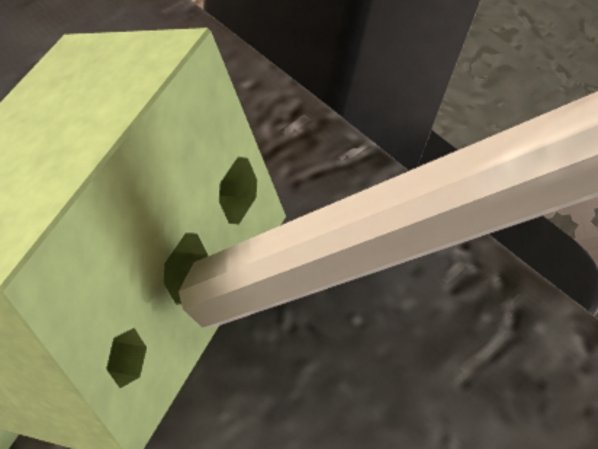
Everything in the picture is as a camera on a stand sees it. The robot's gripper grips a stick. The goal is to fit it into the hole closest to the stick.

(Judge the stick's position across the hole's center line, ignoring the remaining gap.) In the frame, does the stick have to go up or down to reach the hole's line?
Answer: It has to go up in the frame.
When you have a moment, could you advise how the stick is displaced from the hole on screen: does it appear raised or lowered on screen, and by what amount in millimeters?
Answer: Lowered, 3.7 mm
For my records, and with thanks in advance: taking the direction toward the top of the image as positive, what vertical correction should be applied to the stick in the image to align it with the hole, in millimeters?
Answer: +3.7 mm
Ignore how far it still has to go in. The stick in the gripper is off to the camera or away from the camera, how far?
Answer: To the camera, 3.2 mm.
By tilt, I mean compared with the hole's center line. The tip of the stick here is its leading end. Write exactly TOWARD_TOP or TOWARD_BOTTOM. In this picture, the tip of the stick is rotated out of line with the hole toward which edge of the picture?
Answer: TOWARD_BOTTOM
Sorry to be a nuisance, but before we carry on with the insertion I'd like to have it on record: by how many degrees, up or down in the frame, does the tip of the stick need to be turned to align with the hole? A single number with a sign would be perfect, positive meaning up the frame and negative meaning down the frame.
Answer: +20°
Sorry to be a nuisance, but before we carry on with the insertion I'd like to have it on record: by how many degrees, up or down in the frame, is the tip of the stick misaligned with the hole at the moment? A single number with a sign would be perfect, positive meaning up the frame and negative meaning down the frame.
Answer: -20°
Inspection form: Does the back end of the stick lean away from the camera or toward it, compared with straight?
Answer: The back end leans 14° toward the camera.
